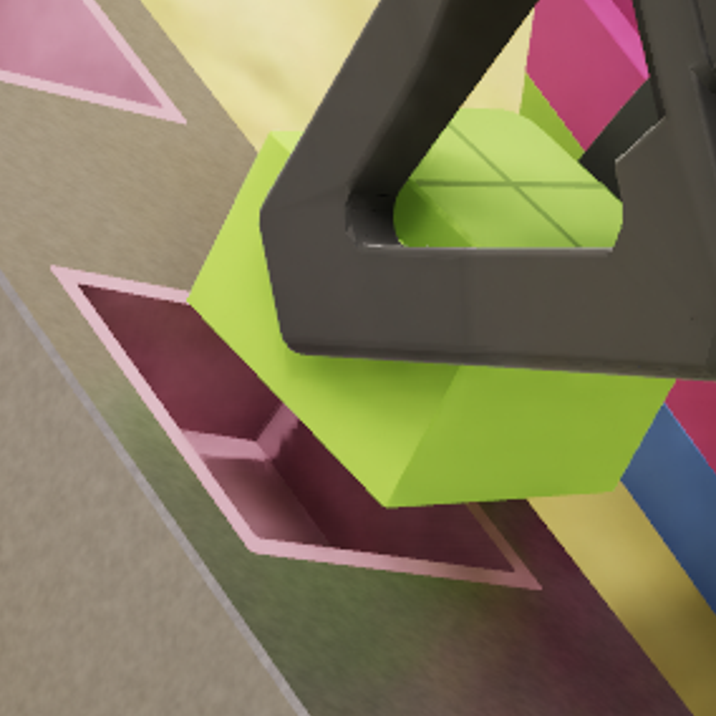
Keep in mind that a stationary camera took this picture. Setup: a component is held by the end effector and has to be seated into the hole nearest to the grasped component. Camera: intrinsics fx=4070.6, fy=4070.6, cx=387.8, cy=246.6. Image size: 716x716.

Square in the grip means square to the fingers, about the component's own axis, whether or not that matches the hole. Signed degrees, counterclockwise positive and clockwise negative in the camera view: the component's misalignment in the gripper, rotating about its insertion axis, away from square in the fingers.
5°
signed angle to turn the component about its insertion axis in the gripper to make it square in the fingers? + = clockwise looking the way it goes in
+5°
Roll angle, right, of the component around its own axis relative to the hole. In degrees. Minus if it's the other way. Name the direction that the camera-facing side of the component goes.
5
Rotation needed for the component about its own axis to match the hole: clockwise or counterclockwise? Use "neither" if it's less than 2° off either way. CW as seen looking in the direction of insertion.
clockwise
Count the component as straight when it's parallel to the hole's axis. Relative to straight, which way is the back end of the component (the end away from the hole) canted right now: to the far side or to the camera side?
Camera side
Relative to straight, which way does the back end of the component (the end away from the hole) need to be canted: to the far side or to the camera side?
Far side
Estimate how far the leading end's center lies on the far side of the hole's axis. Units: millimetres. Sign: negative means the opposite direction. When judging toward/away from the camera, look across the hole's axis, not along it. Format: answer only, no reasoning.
7
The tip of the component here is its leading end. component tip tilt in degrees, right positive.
7
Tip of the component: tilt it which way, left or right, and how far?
7° to the left
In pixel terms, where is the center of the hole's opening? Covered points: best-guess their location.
[297, 428]
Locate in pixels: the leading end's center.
[401, 395]
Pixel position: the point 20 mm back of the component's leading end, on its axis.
[492, 222]
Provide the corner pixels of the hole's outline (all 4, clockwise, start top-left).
[75, 282], [334, 331], [517, 573], [256, 538]
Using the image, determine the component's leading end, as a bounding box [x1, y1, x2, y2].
[184, 295, 615, 507]
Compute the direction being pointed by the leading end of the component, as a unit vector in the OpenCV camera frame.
[-0.42, 0.81, 0.40]
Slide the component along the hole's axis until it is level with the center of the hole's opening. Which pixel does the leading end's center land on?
[366, 443]
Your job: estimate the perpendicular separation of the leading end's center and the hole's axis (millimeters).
9 mm
